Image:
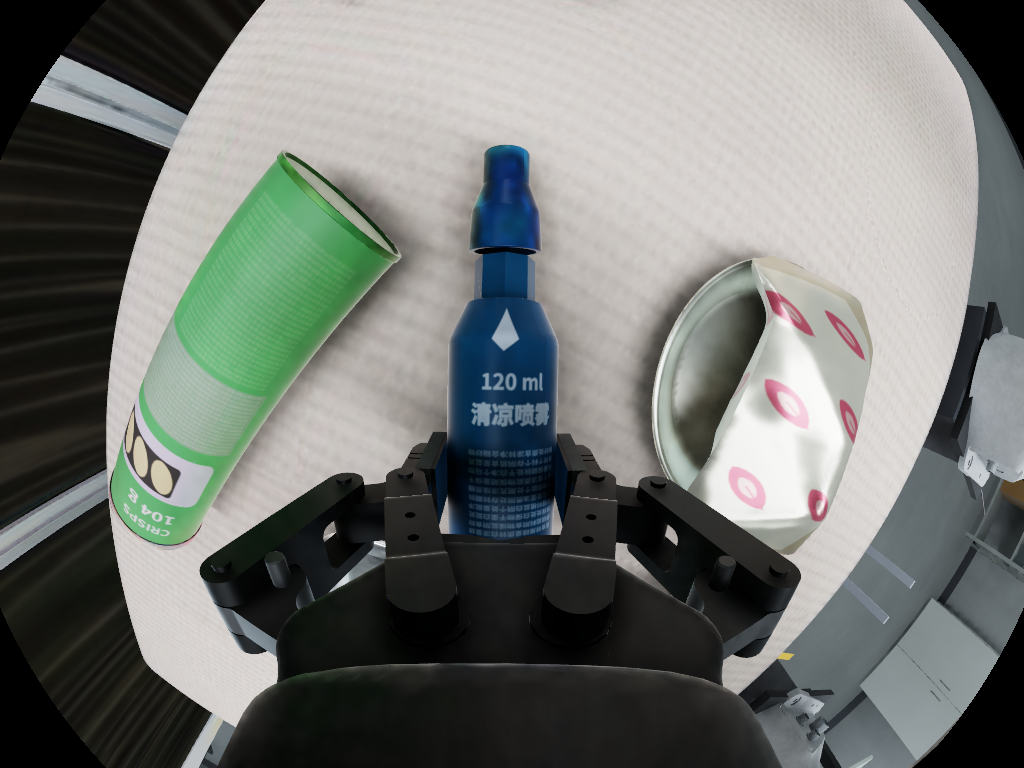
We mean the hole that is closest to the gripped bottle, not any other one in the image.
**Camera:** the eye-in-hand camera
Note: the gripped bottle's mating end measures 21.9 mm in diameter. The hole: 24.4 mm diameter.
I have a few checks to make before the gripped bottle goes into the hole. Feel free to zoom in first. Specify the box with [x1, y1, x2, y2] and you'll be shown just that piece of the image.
[370, 190, 660, 480]
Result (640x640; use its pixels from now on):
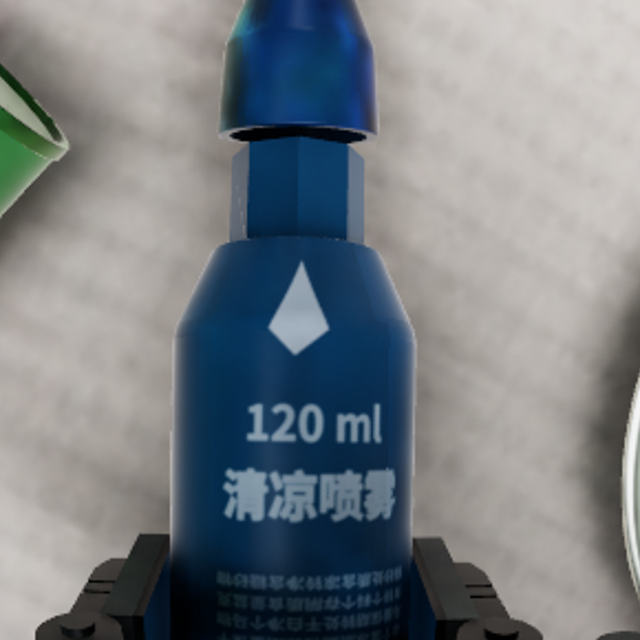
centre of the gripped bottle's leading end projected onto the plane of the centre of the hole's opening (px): [298, 135]
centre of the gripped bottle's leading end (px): [298, 157]
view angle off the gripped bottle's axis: 72°
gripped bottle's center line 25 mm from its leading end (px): [295, 294]
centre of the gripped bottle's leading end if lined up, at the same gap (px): [297, 158]
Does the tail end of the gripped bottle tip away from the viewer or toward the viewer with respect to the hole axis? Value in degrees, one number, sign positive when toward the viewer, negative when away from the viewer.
11
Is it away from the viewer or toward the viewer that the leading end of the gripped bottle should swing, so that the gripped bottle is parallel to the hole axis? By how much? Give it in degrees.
toward, 11°
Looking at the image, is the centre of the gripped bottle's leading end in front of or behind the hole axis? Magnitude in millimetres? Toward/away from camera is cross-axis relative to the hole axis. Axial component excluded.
Hard to tell from this view: somewhere between 10.0 mm in front and 3.0 mm behind. A closer look or another angle would help.
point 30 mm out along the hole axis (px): [295, 300]
